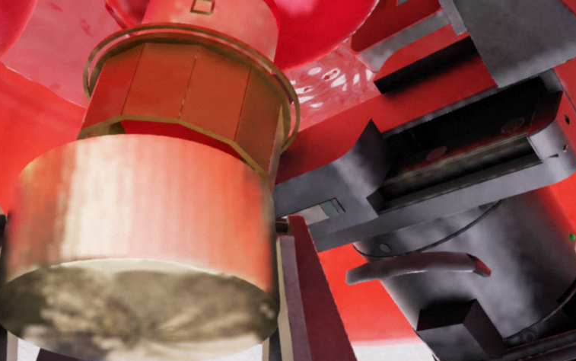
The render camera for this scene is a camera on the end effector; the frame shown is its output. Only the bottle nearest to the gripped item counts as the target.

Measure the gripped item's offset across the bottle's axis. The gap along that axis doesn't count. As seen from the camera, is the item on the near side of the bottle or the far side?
near
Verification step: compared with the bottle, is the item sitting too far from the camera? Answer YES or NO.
NO
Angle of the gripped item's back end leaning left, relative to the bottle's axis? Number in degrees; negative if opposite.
-11
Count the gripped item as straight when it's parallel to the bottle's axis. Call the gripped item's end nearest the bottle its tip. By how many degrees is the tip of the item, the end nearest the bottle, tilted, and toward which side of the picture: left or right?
11° to the left
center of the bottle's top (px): (169, 181)
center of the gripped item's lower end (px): (144, 208)
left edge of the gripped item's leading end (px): (12, 195)
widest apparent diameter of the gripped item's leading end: 262 px
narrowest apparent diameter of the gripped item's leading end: 131 px
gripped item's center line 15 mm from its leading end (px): (140, 283)
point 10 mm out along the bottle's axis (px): (158, 222)
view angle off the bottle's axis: 58 deg
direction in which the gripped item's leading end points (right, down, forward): [0.01, -0.87, 0.49]
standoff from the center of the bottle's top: 12.7 mm
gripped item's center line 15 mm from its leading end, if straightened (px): (124, 281)
